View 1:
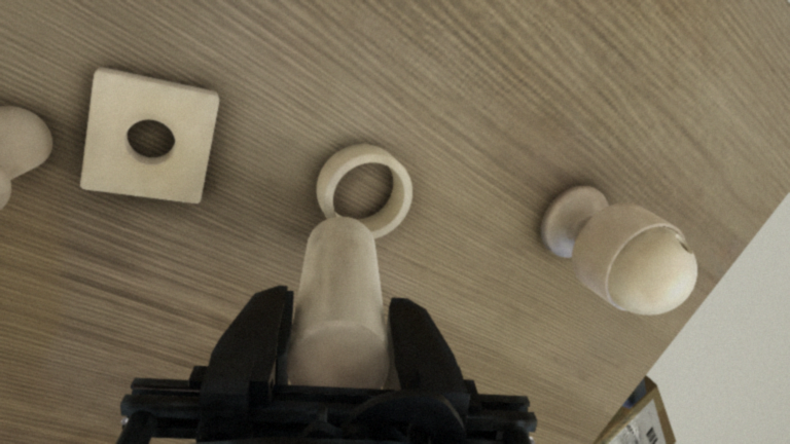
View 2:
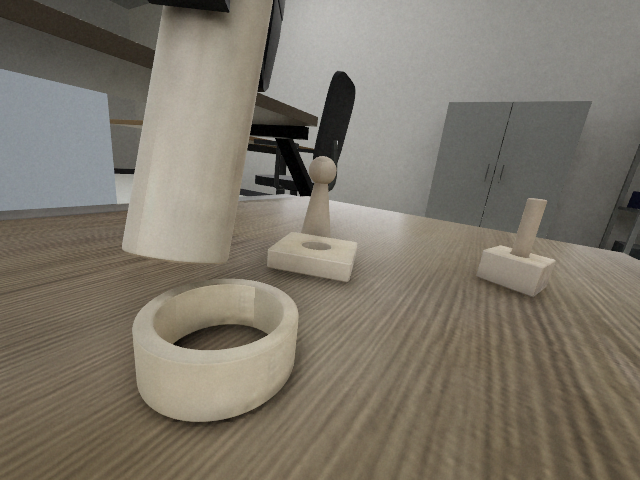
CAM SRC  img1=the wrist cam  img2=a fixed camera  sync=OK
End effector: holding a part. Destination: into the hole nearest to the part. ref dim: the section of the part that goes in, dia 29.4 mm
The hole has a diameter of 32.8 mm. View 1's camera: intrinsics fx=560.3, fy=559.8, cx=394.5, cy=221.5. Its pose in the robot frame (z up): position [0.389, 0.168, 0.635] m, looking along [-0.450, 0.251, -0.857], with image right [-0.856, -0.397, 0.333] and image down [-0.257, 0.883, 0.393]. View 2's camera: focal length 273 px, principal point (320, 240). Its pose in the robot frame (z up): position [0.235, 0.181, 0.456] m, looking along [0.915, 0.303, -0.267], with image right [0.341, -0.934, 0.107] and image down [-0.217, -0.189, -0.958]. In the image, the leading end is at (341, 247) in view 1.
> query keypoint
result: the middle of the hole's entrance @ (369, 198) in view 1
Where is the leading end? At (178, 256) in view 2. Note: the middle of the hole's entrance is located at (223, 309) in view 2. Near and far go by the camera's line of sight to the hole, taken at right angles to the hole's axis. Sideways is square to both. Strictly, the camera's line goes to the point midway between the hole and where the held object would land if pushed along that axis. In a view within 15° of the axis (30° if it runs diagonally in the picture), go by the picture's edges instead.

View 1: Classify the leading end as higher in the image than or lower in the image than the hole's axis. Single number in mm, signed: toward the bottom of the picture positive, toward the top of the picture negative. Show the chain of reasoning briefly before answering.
Leading end at (341, 247), hole at (369, 198)
Gap along the axis ≈ 8.5 mm
Pushed straight in, it lands at (336, 239)
Its miss has a component of 36.2 px toward the bottom of the picture
Scale that way ≈ 2.05 px/mm
Offset = 36.2 / 2.05 = 17.7 mm
Answer: +17.7
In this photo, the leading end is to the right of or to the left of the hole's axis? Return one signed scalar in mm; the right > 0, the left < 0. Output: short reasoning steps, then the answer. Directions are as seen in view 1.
Leading end at (341, 247), hole at (369, 198)
Gap along the axis ≈ 8.5 mm
Pushed straight in, it lands at (336, 239)
Its miss has a component of 34.6 px to the left
Scale that way ≈ 2.2 px/mm
Offset = 34.6 / 2.2 = 15.7 mm
Answer: -15.7
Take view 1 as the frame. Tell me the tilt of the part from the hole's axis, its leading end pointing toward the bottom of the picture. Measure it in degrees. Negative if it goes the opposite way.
+5
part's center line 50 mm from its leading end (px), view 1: (340, 301)
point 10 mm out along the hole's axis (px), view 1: (376, 206)
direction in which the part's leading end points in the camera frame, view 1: [-0.08, -0.33, 0.94]
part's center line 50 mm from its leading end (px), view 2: (205, 97)
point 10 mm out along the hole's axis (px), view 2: (224, 275)
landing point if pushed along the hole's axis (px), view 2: (179, 280)
